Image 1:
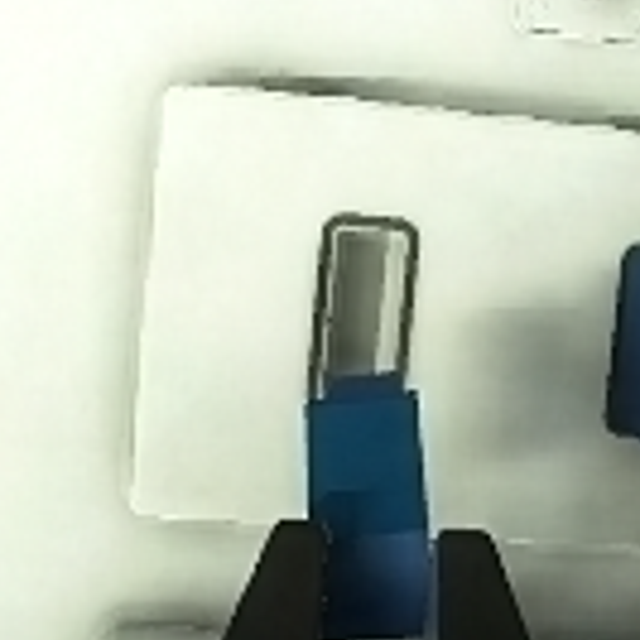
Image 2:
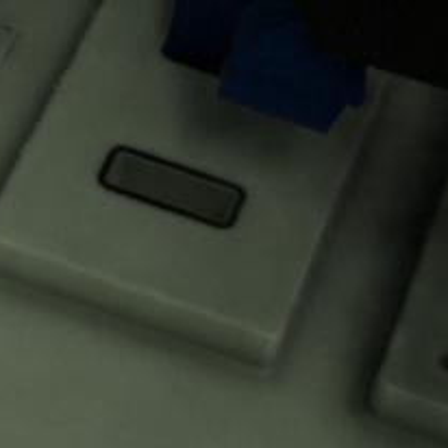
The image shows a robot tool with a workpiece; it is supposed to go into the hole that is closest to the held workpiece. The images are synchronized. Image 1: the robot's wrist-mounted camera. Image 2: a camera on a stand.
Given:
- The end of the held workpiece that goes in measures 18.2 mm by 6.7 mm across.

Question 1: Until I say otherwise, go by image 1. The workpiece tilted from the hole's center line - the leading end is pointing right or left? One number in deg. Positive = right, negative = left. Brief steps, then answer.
Leading end at (372, 462)
20 mm back along its center line: (373, 556)
If it were straight, that would be at (406, 508)
The difference has a component of 31.4 px left
At about 12.06 px/mm, that's 31.4 / 12.06 = 2.6 mm
Its back end leans asin(2.6 / 20) = 7° that way, so its leading end points right
=> 7
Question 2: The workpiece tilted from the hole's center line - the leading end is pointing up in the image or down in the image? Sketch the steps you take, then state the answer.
Leading end at (372, 462)
20 mm back along its center line: (373, 556)
If it were straight, that would be at (406, 508)
The difference has a component of 48.3 px down in the image
At about 11.77 px/mm, that's 48.3 / 11.77 = 4.1 mm
Its back end leans asin(4.1 / 20) = 12° that way, so its leading end points up in the image
=> up
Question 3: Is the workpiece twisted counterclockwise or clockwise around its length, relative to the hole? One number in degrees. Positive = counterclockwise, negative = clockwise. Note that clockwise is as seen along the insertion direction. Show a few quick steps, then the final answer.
Across its leading end, its midline runs from (337, 465) to (407, 459)
Matched to the hole, that would run from (338, 458) to (407, 465)
So it's rolled about 12° counterclockwise
=> 12
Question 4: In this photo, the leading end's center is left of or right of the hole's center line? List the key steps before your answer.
Leading end at (372, 462), hole at (363, 317)
Gap along the axis ≈ 24.8 mm
Pushed straight in, it lands at (342, 421)
Its miss has a component of 19.7 px left
Scale that way ≈ 8.72 px/mm
Offset = 19.7 / 8.72 = 2.3 mm
=> left
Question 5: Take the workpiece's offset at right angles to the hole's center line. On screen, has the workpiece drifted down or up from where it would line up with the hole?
Down
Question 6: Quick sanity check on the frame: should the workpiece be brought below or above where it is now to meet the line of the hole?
Above
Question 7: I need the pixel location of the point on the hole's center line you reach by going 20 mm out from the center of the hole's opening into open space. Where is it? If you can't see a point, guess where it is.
(389, 335)
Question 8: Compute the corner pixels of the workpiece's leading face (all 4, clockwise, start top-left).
(327, 377), (398, 370), (415, 543), (347, 549)
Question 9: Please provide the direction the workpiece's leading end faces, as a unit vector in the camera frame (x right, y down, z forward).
[0.07, -0.25, 0.96]
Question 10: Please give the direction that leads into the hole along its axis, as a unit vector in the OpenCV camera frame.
[-0.06, -0.05, 1.00]
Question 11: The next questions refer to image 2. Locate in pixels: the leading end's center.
(273, 99)
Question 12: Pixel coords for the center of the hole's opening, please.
(172, 186)
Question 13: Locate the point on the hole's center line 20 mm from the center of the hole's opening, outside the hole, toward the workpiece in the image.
(196, 93)
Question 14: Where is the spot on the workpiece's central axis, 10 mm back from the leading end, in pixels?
(299, 60)
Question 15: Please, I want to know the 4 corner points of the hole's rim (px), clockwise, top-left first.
(121, 152), (236, 192), (223, 221), (107, 181)
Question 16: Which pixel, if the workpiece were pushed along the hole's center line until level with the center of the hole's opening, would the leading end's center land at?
(240, 215)
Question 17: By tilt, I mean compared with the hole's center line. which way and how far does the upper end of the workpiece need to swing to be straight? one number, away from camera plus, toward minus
+8°
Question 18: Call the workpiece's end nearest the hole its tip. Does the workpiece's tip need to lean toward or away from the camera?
It needs to lean toward the camera.
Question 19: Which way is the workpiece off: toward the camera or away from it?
Toward the camera, 2.4 mm.
